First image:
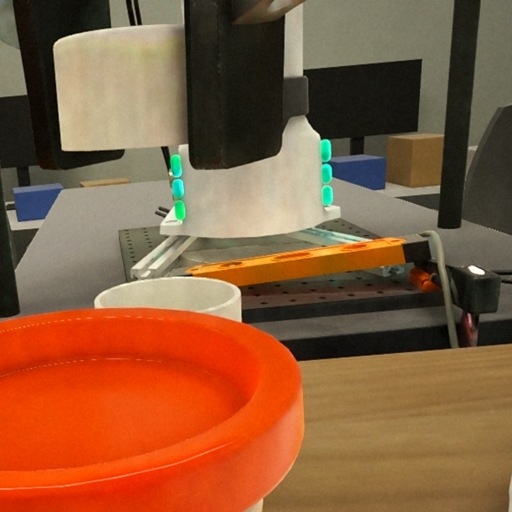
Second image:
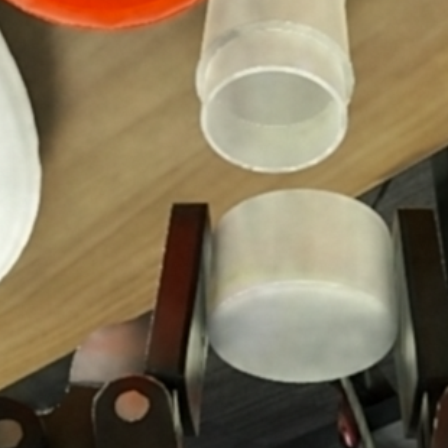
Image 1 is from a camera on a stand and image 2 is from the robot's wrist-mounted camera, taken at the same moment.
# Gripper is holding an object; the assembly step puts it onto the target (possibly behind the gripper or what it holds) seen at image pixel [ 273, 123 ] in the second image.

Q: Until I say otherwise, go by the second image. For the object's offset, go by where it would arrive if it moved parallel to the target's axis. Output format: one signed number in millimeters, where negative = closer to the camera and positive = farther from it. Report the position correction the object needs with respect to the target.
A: -3

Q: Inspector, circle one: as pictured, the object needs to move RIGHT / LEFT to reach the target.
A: Left
